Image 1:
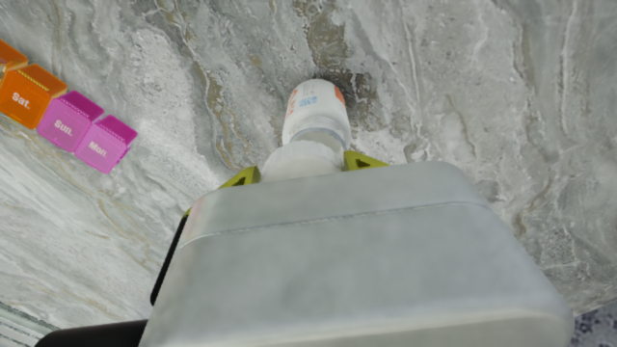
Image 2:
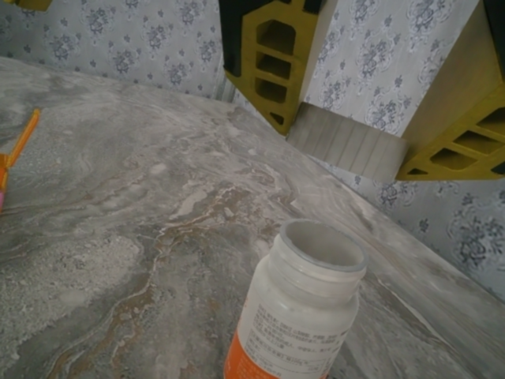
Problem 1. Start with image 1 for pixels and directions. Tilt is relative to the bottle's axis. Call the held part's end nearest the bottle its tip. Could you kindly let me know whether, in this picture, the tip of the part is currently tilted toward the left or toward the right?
The tip is tilted toward the left.

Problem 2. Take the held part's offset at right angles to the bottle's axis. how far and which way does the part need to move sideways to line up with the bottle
6.4 mm right

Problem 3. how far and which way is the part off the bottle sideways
6.4 mm left

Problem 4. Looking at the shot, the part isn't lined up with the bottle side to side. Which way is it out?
Left

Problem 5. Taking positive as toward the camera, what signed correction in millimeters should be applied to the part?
-3.7 mm

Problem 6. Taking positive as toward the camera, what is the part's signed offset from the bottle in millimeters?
+3.7 mm

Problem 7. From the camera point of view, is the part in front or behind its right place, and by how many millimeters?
In front, 3.7 mm

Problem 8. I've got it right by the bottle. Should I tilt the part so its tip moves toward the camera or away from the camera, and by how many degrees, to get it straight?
Tip toward the camera, 7°

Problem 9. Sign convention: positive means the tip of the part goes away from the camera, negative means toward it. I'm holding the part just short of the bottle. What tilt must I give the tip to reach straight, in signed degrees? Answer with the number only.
-7

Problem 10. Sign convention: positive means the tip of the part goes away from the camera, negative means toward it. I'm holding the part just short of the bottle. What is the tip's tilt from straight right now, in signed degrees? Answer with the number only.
7
